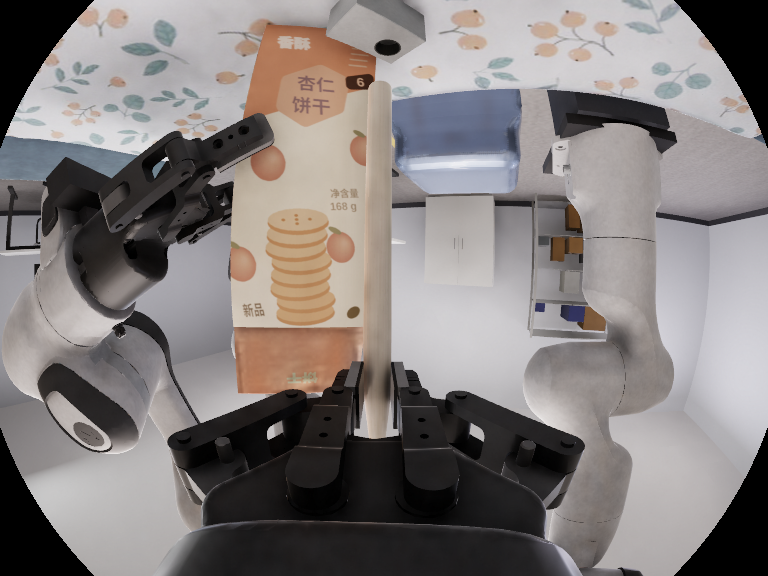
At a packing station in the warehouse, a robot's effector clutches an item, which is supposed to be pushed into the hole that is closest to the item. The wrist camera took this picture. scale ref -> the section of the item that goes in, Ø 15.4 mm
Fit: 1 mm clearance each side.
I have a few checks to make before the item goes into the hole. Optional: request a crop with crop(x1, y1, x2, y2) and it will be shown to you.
crop(280, 10, 440, 170)
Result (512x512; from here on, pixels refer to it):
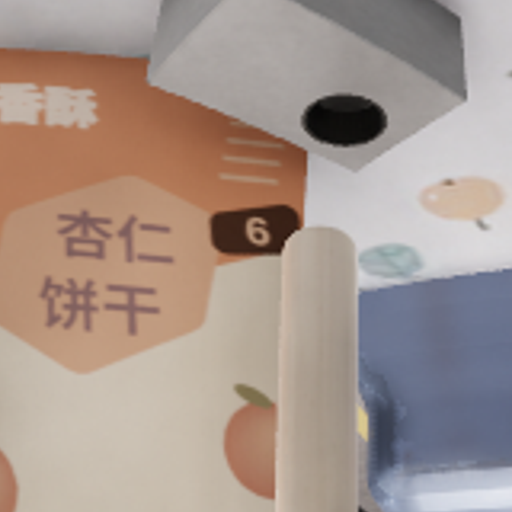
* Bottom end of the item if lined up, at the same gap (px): (341, 239)
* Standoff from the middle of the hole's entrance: 37.0 mm
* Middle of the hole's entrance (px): (344, 121)
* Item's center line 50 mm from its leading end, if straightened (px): (313, 443)
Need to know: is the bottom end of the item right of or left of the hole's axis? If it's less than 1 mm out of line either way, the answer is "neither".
Left
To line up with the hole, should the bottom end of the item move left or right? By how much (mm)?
Right, 4.3 mm
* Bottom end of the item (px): (320, 239)
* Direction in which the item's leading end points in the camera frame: [0.01, -1.00, 0.02]
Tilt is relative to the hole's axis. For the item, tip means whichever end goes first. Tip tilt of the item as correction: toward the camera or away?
As correction, the tip should be tilted 6° toward the camera.
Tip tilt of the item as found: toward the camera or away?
As found, the tip is tilted 6° away from the camera.
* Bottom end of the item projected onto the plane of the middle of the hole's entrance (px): (325, 121)
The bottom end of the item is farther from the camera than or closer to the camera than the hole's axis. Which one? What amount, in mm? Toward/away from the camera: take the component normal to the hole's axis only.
Farther, 0.1 mm
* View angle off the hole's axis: 46°
